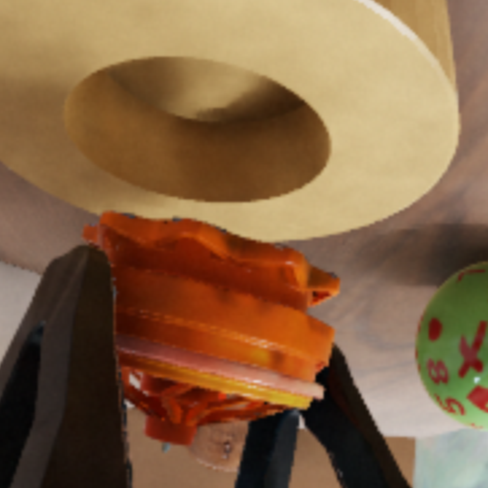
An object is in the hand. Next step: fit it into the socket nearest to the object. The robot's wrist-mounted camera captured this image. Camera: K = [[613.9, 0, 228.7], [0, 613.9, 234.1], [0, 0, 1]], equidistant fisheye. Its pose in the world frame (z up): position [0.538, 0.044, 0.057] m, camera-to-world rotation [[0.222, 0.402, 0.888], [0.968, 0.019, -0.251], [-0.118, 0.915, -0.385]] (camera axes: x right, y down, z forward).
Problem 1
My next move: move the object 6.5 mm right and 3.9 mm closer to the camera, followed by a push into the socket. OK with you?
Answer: Not yet. That move goes the wrong way. Tilt the object's back end 5.4° right and 8.6° closer to the camera, pivoting on its leading end. Shift the object 6.5 mm left and 3.9 mm closer to the camera. Then slide it straight in.
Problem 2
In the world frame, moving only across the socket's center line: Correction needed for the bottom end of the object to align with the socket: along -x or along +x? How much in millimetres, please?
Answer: -x, 5.8 mm
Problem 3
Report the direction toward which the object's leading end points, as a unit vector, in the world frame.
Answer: [-0.11, 0.14, -0.98]
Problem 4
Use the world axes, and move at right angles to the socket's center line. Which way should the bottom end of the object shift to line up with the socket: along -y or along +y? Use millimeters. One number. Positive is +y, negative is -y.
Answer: -4.8
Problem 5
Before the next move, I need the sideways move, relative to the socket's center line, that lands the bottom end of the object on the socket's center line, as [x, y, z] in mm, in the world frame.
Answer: [-5.8, -4.8, 0.0]
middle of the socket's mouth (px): [195, 142]
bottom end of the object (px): [211, 256]
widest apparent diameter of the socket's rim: 270 px
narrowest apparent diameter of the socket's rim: 141 px
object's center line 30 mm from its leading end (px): [174, 411]
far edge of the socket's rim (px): [189, 200]
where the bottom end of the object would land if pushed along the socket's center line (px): [225, 157]
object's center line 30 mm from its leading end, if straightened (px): [190, 413]
